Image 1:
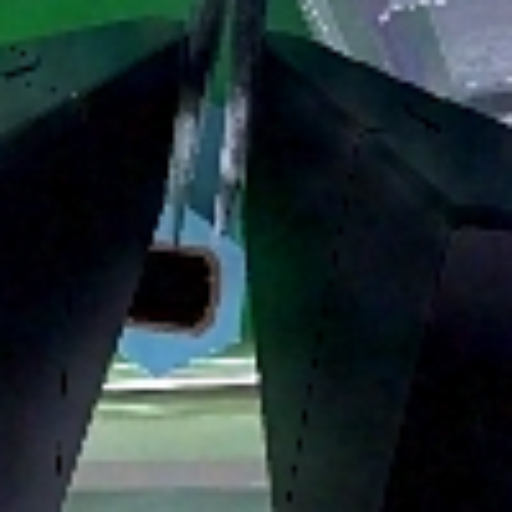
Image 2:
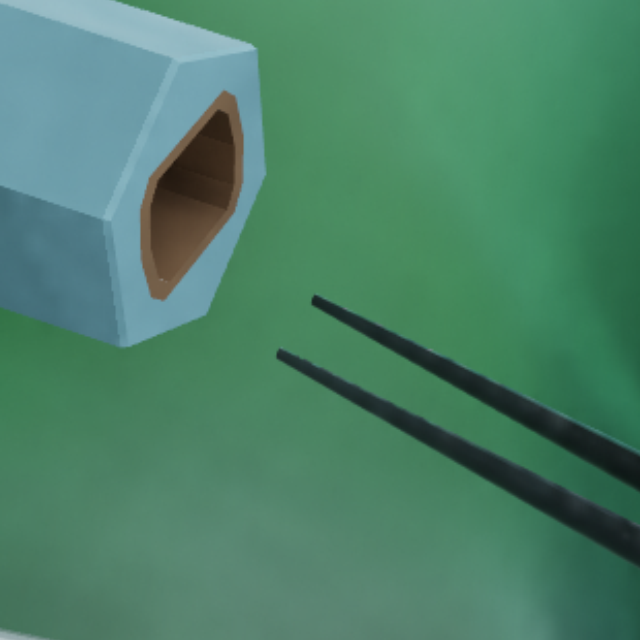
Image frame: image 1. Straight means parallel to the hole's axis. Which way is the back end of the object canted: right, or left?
It's canted right.

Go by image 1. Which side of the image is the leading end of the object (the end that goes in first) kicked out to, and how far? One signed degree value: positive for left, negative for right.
2°

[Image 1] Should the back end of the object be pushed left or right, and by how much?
Left, 2°

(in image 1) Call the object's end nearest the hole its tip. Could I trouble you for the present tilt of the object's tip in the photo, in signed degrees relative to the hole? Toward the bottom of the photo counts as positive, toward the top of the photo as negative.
+15°

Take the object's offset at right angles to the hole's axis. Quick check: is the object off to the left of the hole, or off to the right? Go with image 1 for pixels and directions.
It's off to the right.

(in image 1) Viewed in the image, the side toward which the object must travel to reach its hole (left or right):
Left

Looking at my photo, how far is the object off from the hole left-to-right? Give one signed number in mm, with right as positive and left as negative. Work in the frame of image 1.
+4.5 mm

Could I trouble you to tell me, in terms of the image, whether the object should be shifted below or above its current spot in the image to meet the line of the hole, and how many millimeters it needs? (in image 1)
Below, 6.6 mm

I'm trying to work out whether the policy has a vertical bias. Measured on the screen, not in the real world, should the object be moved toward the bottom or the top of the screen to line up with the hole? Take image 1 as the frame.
Bottom

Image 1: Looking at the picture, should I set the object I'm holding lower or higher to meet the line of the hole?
lower
